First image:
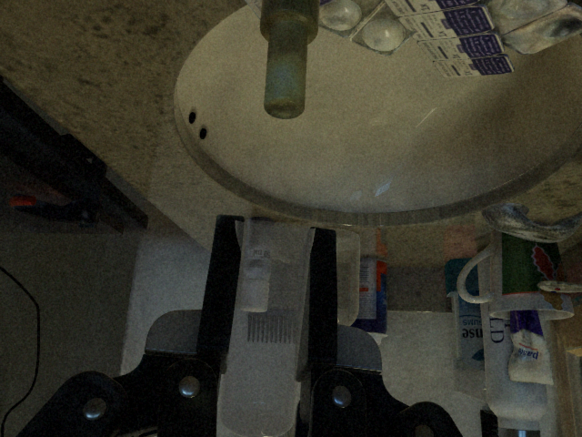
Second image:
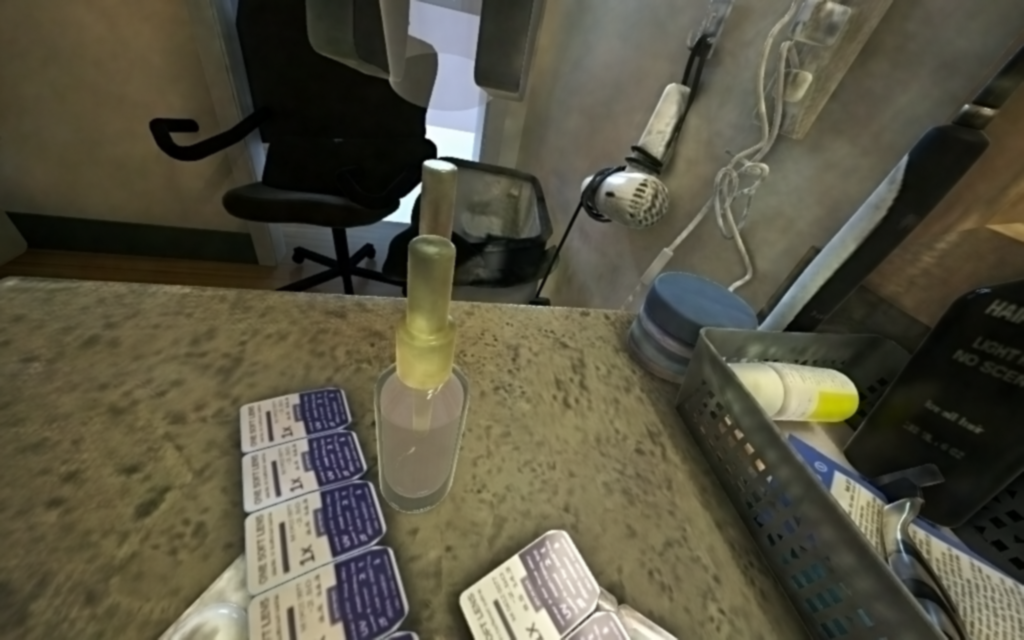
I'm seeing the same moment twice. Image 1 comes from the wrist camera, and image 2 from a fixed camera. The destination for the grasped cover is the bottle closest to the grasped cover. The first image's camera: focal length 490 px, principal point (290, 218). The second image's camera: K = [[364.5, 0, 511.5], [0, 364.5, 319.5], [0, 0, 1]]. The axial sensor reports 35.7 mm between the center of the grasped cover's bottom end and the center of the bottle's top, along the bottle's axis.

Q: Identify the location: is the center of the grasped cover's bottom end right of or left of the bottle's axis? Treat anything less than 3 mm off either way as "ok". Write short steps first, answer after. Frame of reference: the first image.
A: Leading end at (275, 223), bottle at (284, 110)
Gap along the axis ≈ 35.7 mm
Pushed straight on, it lands at (283, 105)
Its miss has a component of 0.6 px left
Scale that way ≈ 3.44 px/mm
Offset = 0.6 / 3.44 = 0.2 mm
So: ok
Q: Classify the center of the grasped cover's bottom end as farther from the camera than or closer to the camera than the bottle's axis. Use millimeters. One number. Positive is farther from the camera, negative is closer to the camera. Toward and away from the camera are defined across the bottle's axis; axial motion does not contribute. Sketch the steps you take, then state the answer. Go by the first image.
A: The first image: leading end at (275, 223), bottle at (284, 110)
The second image: leading end at (444, 80), bottle at (432, 244)
Let g be the gap along the axis, d the offset away from the first image's camera, and s the offset to the right in the first image
s ≈ -0.2 mm
In the first image it looks 29.3 mm out along the axis: 0.86 g + 0.51 d = 29.3
In the second image it looks 32.5 mm out along the axis: 0.87 g - 0.48 d - 0.09 s = 32.5
Solving: g = 35.8 mm, d = -2.9 mm
So: -2.9
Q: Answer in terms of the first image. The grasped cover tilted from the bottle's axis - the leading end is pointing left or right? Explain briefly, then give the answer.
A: Leading end at (275, 223)
50 mm back along its center line: (256, 409)
If it were straight, that would be at (260, 428)
The difference has a component of 5.6 px left
At about 3.99 px/mm, that's 5.6 / 3.99 = 1.4 mm
Its rear end leans asin(1.4 / 50) = 2° that way, so its leading end points right
So: Right
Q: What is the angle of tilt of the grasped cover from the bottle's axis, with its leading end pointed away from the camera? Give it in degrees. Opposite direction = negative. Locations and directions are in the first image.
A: -21
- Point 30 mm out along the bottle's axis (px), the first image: (277, 206)
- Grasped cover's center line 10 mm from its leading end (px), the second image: (442, 20)
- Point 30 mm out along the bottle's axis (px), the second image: (440, 114)
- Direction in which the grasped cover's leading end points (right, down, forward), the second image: [-0.14, 0.50, 0.86]
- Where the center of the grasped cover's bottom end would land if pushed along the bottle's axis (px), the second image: (434, 239)
